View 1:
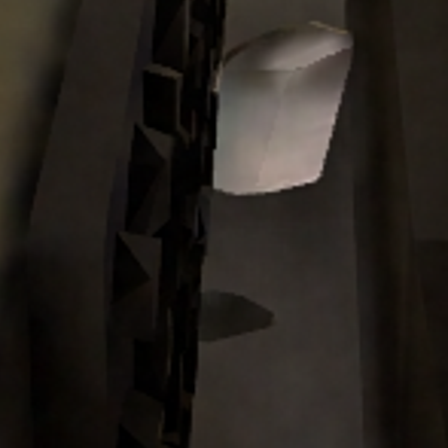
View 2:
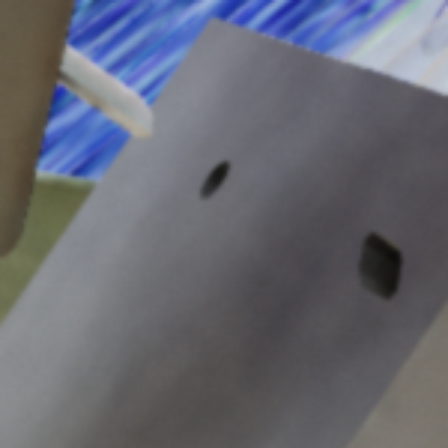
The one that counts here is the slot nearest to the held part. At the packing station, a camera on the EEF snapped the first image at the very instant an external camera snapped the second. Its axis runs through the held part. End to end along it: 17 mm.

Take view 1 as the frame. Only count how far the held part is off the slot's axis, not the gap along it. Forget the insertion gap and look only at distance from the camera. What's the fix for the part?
Move it toward the camera.

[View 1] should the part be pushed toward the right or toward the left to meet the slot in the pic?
toward the left

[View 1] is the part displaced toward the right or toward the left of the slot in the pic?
toward the right

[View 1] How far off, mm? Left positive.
-0.7 mm
